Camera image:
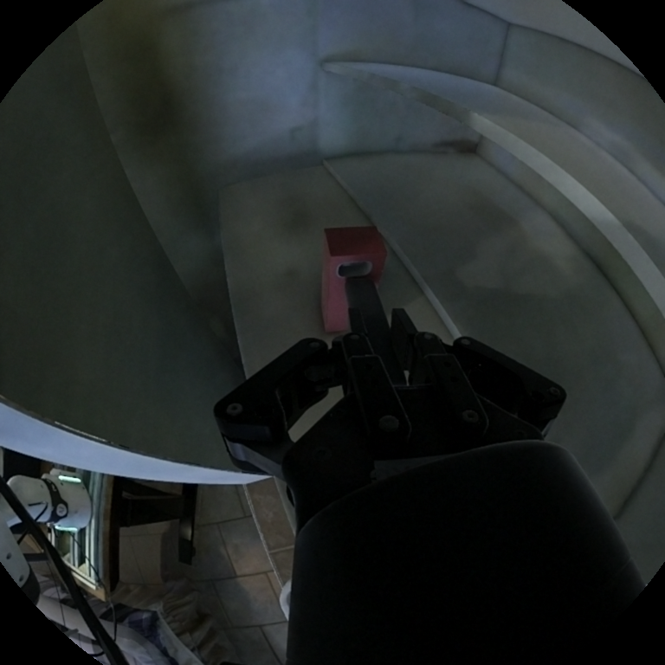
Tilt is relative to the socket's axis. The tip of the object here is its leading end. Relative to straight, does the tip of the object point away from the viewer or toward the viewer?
away
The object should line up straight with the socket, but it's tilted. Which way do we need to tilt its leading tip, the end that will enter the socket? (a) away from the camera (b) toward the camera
b
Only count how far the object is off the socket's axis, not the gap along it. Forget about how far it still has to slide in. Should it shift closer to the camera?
Yes
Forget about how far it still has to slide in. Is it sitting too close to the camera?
No
